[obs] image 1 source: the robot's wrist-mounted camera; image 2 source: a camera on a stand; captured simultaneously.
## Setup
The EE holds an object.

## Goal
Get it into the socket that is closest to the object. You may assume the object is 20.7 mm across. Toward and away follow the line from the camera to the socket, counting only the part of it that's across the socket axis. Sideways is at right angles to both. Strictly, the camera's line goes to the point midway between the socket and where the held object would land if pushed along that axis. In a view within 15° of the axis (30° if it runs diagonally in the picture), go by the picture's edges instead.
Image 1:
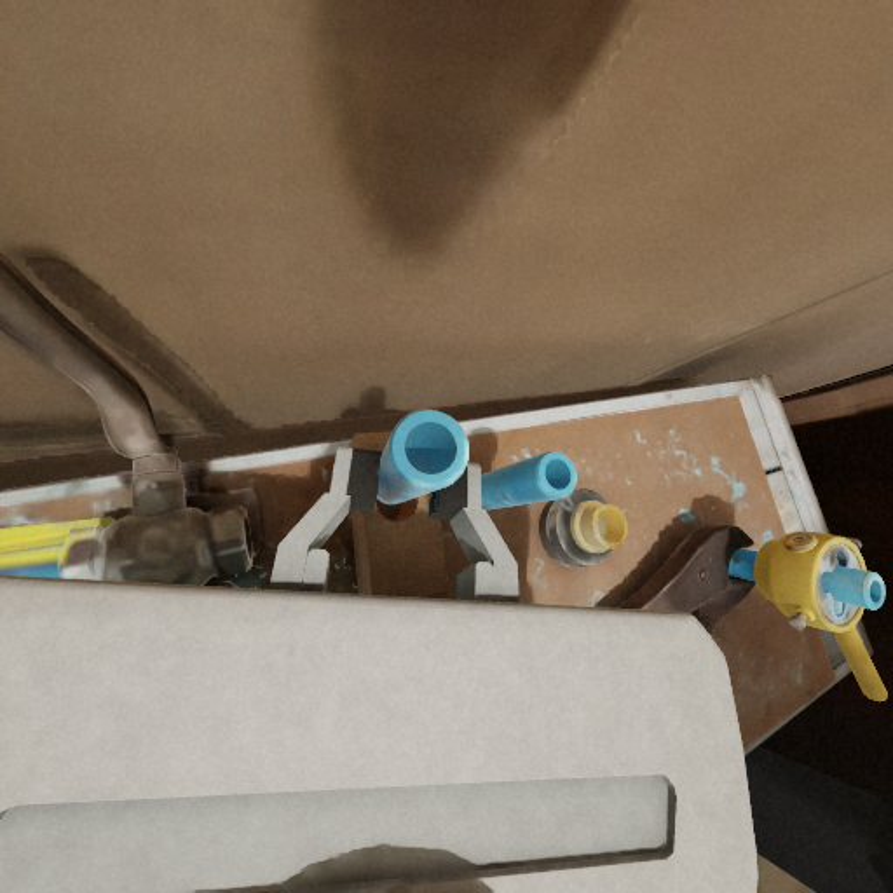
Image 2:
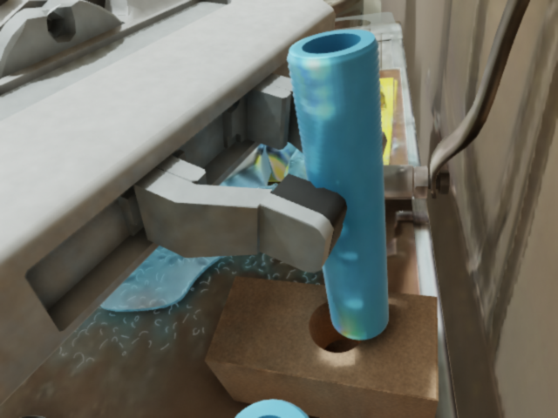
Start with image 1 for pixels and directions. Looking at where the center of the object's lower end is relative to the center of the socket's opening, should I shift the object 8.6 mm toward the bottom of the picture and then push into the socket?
Not yet. Tilt the object's rear end 8.2° further from the camera, pivoting on its leading end. Then make that move, and push it straight in.
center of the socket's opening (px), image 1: (397, 499)
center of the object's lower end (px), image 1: (392, 483)
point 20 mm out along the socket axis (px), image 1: (408, 495)
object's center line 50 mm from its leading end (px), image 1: (405, 470)
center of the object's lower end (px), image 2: (359, 316)
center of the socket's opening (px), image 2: (337, 325)
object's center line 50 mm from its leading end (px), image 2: (348, 209)
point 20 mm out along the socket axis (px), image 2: (331, 296)
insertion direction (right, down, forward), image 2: [0.19, 0.69, 0.70]
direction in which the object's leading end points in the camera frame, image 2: [0.18, 0.78, 0.60]
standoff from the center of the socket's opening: 3.8 mm
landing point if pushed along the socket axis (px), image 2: (360, 321)
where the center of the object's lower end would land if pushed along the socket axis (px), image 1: (390, 484)
